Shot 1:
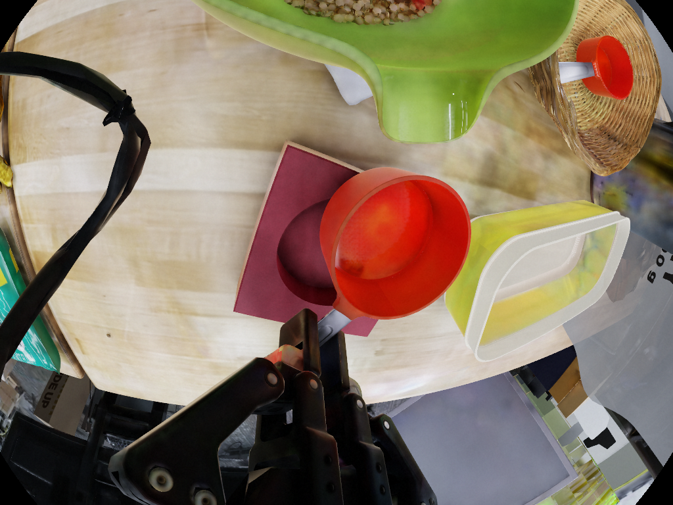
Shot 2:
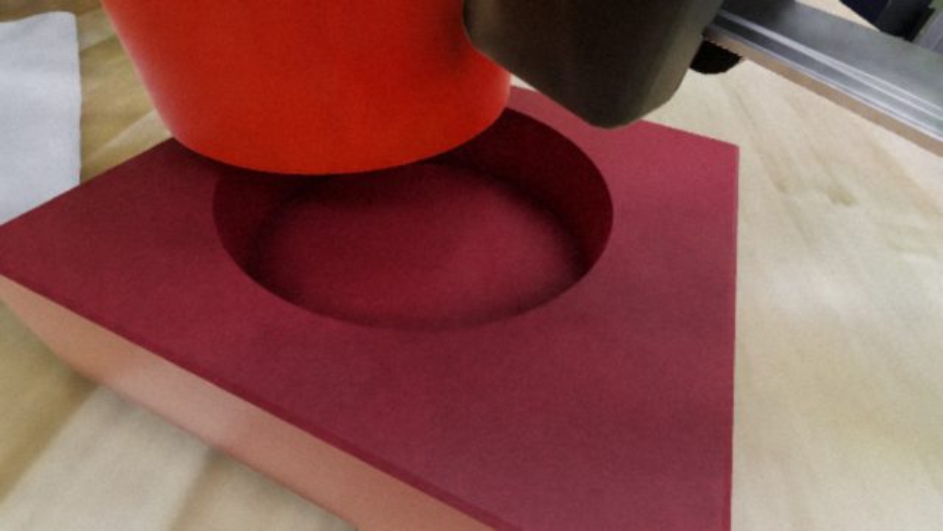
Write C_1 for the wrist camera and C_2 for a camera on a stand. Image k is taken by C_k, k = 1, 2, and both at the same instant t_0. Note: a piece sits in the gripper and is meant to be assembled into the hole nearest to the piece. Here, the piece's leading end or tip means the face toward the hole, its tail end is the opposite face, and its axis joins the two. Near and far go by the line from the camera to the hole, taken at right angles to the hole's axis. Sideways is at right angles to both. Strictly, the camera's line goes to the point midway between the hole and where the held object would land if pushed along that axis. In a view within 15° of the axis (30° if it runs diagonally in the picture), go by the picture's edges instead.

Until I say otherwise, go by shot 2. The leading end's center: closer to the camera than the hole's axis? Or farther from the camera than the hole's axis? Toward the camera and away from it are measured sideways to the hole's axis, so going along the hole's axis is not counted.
farther

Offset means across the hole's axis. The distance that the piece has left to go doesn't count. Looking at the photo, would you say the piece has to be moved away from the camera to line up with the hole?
No

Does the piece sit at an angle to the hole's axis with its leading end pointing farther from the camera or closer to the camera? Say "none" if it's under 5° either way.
none

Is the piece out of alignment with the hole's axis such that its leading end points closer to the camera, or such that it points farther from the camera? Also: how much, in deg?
closer, 3°
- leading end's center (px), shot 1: (381, 229)
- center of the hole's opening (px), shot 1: (339, 257)
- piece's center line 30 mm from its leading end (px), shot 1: (405, 252)
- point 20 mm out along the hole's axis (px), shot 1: (347, 276)
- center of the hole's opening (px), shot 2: (422, 176)
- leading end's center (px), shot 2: (346, 91)
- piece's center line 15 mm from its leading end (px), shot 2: (334, 15)
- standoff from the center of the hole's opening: 5.0 mm
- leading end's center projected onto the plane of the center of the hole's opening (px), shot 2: (348, 113)
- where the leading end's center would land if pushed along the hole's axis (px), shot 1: (378, 225)

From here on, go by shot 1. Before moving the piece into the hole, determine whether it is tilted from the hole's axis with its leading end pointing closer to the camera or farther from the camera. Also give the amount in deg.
farther, 1°

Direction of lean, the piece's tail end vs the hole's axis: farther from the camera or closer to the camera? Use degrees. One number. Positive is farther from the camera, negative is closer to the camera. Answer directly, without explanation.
-1
